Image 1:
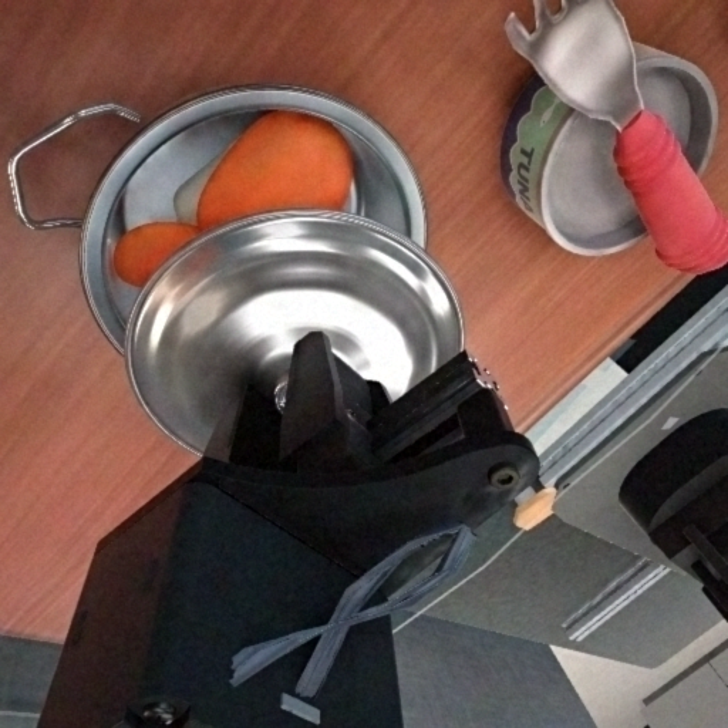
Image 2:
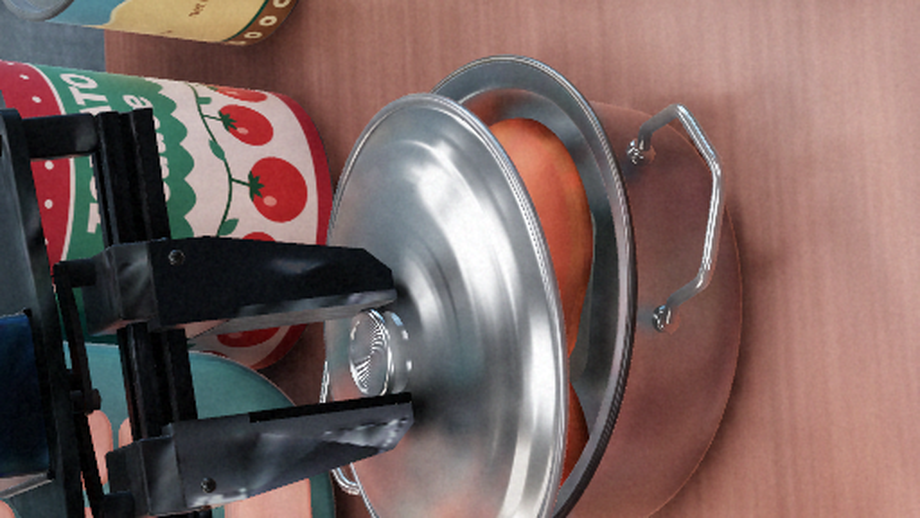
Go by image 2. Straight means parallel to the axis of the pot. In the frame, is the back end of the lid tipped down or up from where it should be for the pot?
down
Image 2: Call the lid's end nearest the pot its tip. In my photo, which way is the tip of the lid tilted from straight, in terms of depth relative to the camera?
Toward the camera
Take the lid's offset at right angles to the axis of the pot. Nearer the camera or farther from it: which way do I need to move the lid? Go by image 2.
Farther from it.
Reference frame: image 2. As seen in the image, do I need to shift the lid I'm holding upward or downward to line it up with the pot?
upward
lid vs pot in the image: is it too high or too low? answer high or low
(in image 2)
low
